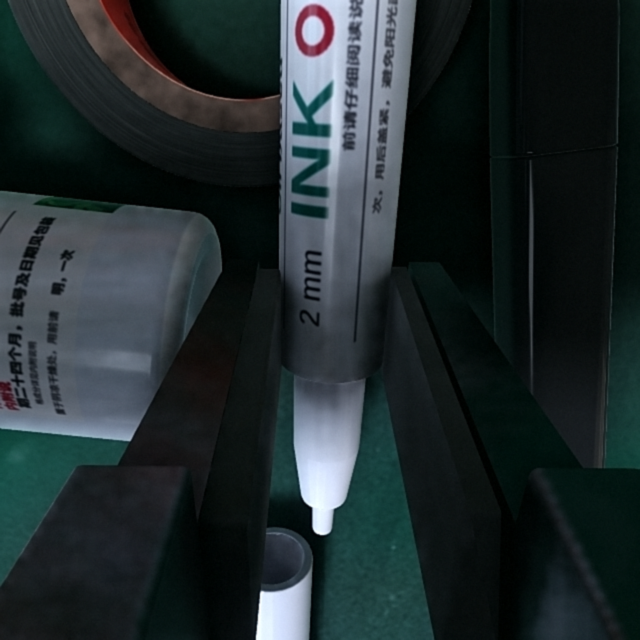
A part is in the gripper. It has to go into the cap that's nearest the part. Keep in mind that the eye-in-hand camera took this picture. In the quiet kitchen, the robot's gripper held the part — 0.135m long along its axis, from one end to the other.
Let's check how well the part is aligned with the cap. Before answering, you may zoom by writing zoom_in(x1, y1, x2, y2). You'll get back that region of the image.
zoom_in(180, 340, 480, 640)
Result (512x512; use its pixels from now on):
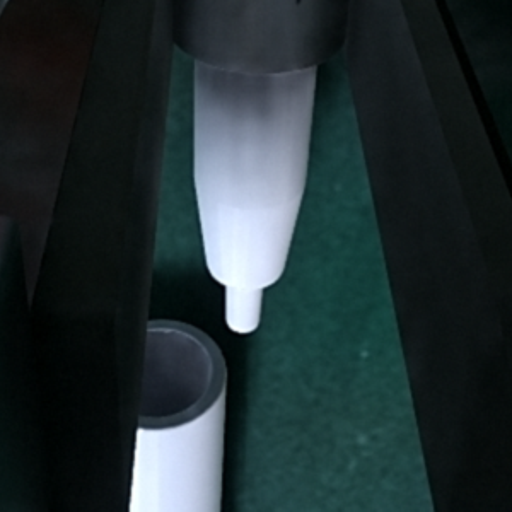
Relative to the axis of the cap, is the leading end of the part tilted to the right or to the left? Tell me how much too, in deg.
1° left
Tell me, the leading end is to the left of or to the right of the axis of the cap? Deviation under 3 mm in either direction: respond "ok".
right
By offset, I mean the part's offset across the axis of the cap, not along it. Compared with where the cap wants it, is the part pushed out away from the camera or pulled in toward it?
Pulled in
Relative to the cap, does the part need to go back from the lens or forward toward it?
Back from the lens, 6.1 mm.
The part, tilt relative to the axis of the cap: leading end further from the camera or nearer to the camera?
nearer
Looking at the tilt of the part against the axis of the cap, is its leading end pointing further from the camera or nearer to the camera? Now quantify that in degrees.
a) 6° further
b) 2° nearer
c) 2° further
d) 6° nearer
b
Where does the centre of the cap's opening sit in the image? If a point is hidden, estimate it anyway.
(158, 371)
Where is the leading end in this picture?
(242, 328)
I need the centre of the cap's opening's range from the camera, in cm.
11.0 cm
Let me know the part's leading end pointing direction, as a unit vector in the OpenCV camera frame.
[-0.04, 0.92, 0.39]
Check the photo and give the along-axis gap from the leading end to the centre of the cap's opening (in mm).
12.7
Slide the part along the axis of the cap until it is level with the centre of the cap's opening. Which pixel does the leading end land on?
(239, 419)
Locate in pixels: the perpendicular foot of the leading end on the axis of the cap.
(157, 282)
